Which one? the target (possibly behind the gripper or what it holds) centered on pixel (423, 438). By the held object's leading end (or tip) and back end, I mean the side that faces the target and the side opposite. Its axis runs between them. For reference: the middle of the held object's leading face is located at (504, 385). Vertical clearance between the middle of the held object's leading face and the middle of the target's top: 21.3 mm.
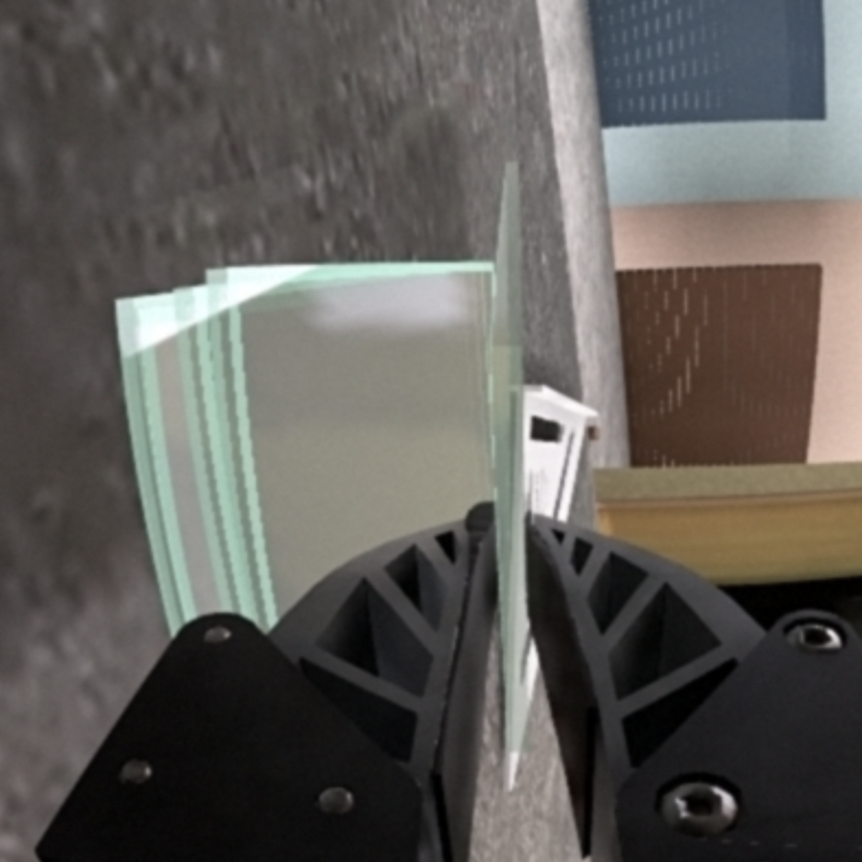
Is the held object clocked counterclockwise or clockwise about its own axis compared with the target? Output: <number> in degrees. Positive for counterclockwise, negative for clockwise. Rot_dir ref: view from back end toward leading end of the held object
17
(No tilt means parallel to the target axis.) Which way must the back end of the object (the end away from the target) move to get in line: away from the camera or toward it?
Toward it
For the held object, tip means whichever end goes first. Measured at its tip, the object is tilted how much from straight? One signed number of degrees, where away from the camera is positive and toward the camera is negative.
-13°
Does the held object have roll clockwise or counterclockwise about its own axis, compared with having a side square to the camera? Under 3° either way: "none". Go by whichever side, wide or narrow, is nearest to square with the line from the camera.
Counterclockwise
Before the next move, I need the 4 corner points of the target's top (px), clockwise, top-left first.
(215, 260), (493, 261), (509, 506), (302, 779)
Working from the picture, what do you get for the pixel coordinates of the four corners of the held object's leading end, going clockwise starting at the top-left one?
(506, 160), (509, 397), (509, 763), (489, 346)
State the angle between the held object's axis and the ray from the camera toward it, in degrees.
89°
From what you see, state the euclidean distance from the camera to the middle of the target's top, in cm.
18.1 cm
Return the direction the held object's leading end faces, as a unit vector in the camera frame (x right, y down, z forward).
[-1.00, 0.01, -0.05]
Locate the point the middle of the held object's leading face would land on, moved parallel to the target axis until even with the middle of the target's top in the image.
(423, 386)
